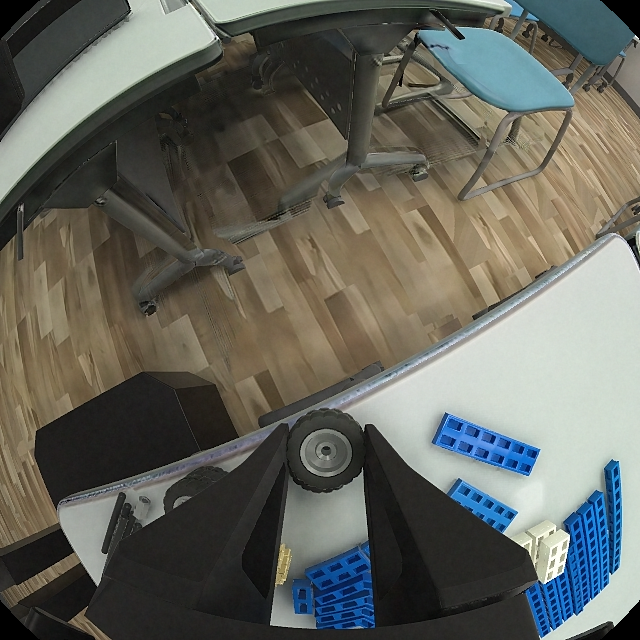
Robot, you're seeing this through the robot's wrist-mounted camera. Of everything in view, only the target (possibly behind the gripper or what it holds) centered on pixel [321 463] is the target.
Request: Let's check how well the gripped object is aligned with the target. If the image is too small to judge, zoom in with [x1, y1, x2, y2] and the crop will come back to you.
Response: [200, 350, 400, 550]
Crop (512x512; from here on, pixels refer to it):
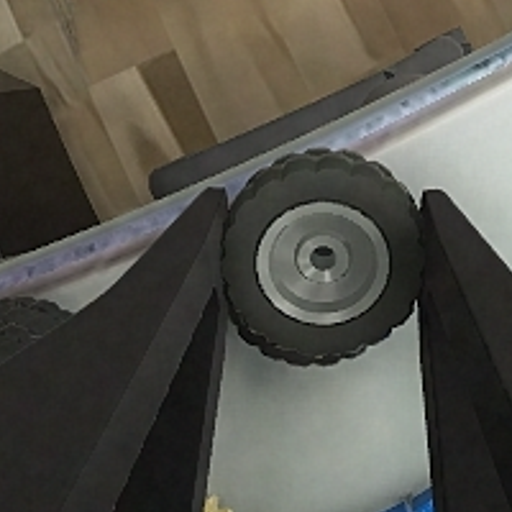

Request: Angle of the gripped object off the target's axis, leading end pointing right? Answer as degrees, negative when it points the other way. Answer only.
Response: -0.5

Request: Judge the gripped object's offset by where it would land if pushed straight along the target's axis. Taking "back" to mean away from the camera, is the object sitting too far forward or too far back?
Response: too far forward

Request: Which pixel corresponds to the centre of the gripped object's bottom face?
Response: [324, 238]

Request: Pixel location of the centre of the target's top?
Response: [310, 289]

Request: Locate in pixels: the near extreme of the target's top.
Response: [320, 204]

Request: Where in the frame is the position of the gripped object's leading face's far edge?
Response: [313, 324]

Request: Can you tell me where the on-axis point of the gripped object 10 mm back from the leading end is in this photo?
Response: [323, 257]

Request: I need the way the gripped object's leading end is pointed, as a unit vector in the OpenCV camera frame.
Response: [0.04, 0.14, 0.99]

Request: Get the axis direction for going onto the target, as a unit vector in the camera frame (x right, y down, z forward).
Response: [0.05, 0.16, 0.99]

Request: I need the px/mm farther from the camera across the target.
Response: 5.7

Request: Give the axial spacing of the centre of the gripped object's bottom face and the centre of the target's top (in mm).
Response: 2.3 mm

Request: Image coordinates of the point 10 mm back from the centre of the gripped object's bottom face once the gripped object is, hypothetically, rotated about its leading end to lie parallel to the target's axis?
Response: [322, 256]

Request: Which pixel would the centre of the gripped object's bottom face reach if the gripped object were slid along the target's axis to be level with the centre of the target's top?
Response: [325, 234]
